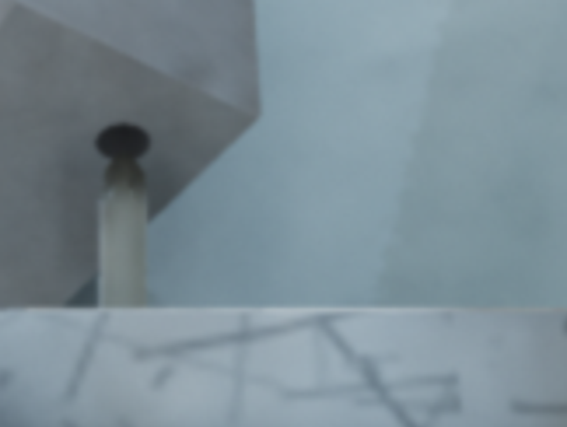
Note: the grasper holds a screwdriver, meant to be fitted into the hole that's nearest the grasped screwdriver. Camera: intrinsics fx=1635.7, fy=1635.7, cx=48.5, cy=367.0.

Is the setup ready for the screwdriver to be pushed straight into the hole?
Not yet. Tilt the screwdriver's tail end 9° nearer to the camera, pivoting on its leading end. Then slide it straight in.
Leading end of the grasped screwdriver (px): (124, 154)
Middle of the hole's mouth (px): (123, 142)
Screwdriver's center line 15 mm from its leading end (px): (123, 268)
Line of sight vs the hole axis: 47°
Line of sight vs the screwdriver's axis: 57°
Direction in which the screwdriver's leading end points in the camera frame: [0.03, -0.90, 0.44]
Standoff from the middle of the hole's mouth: 2.1 mm
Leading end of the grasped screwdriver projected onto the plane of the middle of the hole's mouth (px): (124, 140)
